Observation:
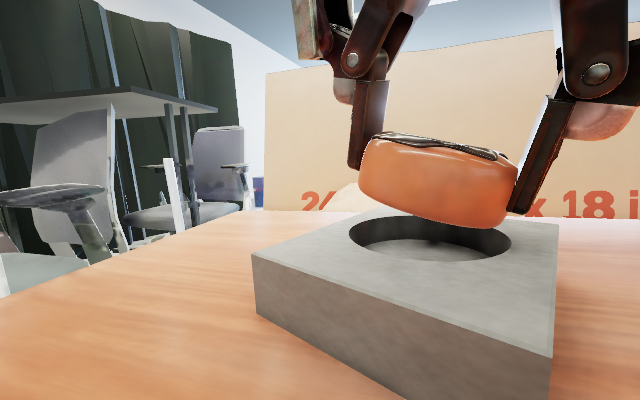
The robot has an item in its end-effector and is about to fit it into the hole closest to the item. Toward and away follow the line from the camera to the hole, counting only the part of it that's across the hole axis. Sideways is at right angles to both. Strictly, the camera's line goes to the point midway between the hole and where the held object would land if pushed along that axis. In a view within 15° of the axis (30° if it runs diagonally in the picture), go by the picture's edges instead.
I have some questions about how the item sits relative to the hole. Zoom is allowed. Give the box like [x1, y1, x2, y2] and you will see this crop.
[320, 30, 610, 320]
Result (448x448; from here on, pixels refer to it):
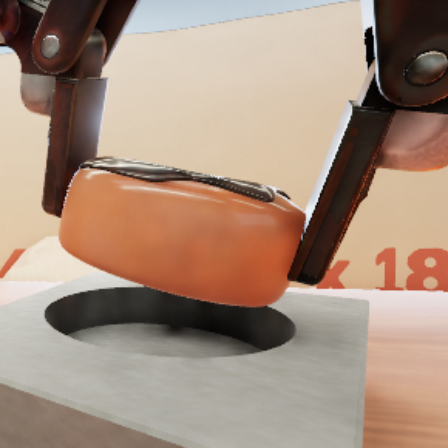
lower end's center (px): [159, 267]
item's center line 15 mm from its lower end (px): [175, 215]
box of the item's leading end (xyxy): [58, 239, 275, 309]
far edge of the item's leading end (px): [159, 252]
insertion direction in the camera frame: [0.05, 0.98, 0.17]
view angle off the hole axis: 73°
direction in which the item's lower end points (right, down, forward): [-0.19, 0.95, 0.25]
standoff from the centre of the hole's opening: 1.3 cm
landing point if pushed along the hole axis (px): [158, 312]

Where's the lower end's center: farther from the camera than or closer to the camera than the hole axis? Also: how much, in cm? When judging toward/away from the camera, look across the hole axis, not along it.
0.0 cm
